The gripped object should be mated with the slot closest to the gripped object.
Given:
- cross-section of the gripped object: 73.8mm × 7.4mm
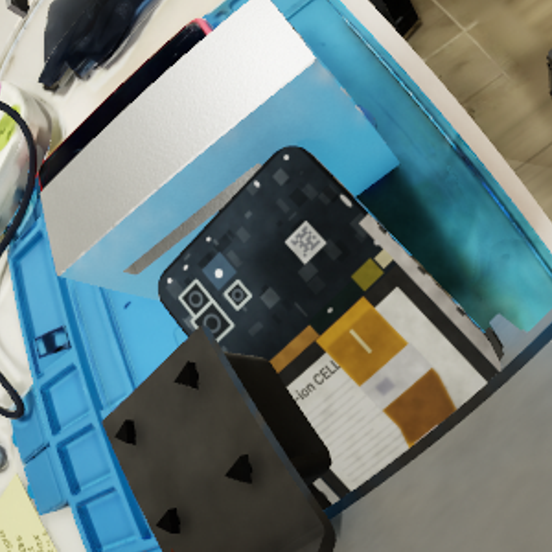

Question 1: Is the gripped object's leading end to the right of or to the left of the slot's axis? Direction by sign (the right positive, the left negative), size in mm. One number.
10.8
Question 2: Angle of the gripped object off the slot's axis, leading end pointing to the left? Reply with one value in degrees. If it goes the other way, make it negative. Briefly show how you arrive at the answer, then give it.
Leading end at (220, 215)
50 mm back along its center line: (317, 326)
If it were straight, that would be at (281, 343)
The difference has a component of 42.1 px to the right
At about 3.23 px/mm, that's 42.1 / 3.23 = 13.0 mm
Its tail end leans asin(13.0 / 50) = 15° that way, so its leading end points to the left
Answer: 15
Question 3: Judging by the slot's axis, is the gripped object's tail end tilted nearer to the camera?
No
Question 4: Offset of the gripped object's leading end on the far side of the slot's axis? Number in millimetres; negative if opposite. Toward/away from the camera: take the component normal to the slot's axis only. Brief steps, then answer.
Leading end at (220, 215), slot at (192, 223)
Gap along the axis ≈ 17.6 mm
Pushed straight in, it lands at (202, 177)
Its miss has a component of 37.6 px nearer to the camera
Scale that way ≈ 1.5 px/mm
Offset = 37.6 / 1.5 = 25.1 mm
Answer: -25.1
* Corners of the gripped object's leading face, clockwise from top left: (282, 143), (289, 148), (165, 278), (154, 279)
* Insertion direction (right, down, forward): [-0.42, -0.75, 0.51]
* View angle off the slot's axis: 57 degrees
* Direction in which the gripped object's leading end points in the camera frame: [-0.65, -0.69, 0.31]
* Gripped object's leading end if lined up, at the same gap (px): (207, 259)
